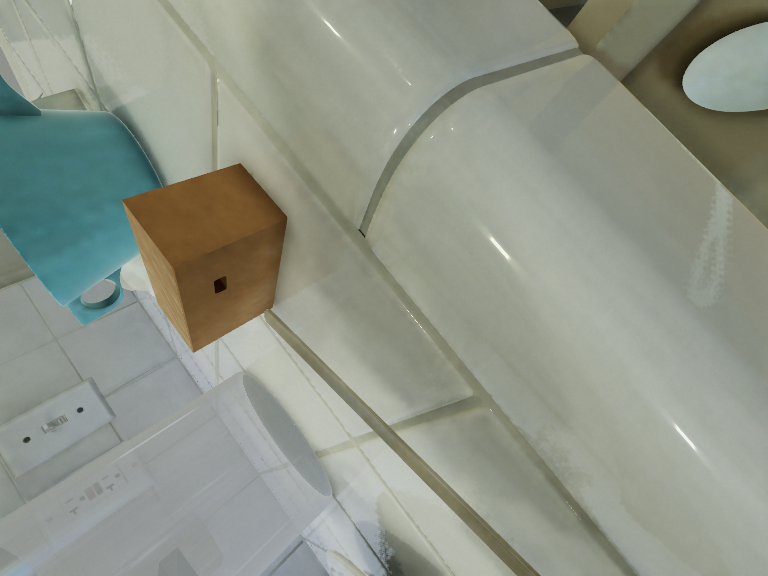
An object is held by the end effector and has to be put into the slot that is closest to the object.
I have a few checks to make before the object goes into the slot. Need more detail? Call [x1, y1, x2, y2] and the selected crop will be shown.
[160, 210, 360, 410]
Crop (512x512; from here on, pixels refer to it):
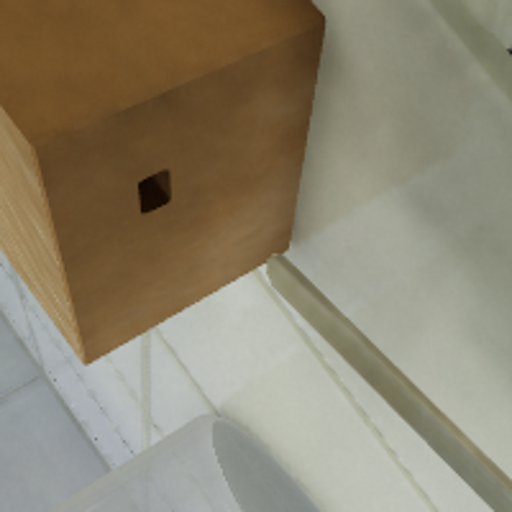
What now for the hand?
Swing the object's rear end 5 degrees left and 12 degrees to the far side, pivoting on its leading end. Turn it 7 degrees counterclockwise, as seen from its rear end. Move the object 5 mm left and 4 mm to the far side. Then push it straight in.
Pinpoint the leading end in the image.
(271, 264)
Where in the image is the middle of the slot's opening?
(155, 192)
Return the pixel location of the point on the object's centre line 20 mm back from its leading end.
(384, 377)
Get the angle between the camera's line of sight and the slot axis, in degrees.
63
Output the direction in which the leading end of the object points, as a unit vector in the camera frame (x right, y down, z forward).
[-0.72, -0.58, 0.38]
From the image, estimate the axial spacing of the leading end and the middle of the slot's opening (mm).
18
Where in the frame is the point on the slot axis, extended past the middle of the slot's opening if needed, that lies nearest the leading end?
(240, 301)
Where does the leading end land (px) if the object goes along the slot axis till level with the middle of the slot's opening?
(183, 154)
